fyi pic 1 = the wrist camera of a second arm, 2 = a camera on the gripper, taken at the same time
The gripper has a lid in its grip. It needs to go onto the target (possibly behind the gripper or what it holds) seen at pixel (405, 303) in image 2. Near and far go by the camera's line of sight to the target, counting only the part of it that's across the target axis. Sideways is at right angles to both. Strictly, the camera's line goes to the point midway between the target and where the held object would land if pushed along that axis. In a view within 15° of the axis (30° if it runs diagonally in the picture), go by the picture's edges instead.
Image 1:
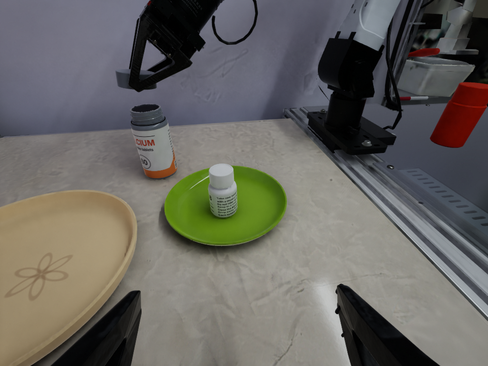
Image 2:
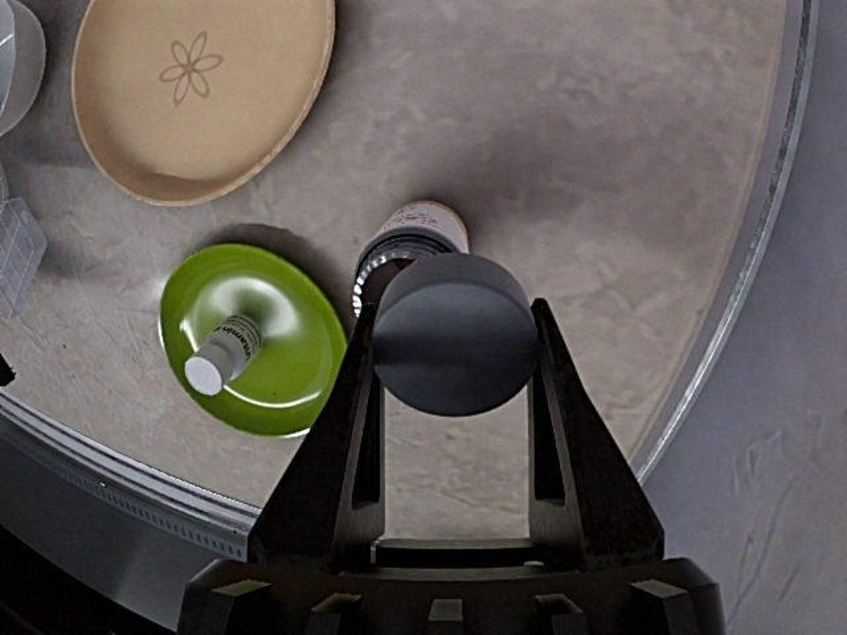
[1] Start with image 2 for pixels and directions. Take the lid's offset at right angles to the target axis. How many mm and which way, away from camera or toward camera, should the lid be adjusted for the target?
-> 6.2 mm away from the camera.
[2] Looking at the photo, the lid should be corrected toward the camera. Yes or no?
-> No
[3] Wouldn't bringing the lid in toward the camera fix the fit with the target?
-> No
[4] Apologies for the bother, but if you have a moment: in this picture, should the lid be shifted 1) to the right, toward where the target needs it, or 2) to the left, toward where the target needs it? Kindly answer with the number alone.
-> 2
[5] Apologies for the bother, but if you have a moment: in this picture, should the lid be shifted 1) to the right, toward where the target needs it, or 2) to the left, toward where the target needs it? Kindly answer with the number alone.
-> 2
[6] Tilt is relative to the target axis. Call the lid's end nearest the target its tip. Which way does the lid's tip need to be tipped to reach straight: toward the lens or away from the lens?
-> Away from the lens, by 8°.
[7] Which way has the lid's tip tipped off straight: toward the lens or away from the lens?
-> Toward the lens, by 8°.
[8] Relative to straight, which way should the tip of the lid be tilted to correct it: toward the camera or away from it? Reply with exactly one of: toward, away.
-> away
